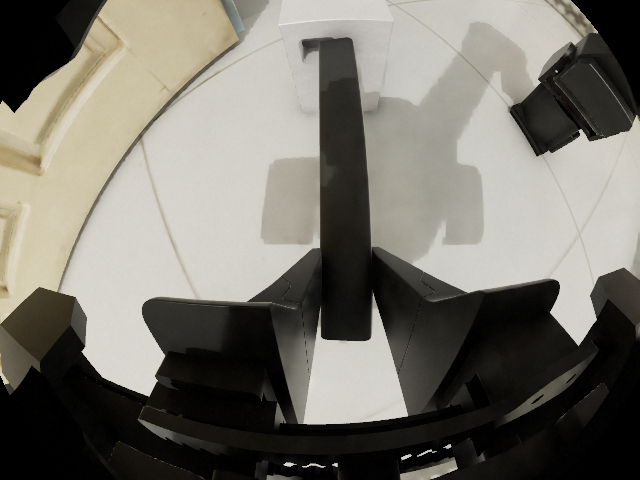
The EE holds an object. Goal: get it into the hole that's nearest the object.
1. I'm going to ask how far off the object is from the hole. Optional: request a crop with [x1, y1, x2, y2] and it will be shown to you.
[260, 20, 390, 150]
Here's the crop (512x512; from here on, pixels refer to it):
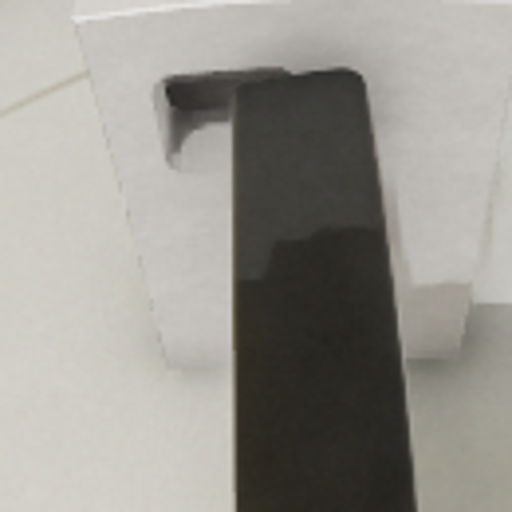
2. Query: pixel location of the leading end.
(306,120)
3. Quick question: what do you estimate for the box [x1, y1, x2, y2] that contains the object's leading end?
[225, 63, 380, 173]
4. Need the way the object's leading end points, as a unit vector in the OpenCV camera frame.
[-0.01, -0.99, 0.11]
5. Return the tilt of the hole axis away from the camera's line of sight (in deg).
39°
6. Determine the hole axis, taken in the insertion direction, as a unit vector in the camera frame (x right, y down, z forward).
[-0.02, -0.99, 0.10]
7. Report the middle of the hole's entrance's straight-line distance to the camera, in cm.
18.1 cm
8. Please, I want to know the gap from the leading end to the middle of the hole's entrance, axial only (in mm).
2.9 mm
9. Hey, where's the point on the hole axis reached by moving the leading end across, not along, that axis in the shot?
(229,132)
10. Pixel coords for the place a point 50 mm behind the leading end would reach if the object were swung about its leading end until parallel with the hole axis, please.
(327,331)
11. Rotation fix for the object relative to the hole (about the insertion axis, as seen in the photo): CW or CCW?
CW
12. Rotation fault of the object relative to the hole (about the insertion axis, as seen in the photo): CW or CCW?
CCW
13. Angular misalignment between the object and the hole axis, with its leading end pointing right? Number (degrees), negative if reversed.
1
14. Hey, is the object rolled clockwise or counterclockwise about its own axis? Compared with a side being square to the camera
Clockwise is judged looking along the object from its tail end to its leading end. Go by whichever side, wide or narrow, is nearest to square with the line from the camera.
counterclockwise
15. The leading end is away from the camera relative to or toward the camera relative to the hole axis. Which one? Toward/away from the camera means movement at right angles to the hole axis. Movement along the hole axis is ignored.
toward
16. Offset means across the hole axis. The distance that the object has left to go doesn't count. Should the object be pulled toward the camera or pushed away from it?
pushed
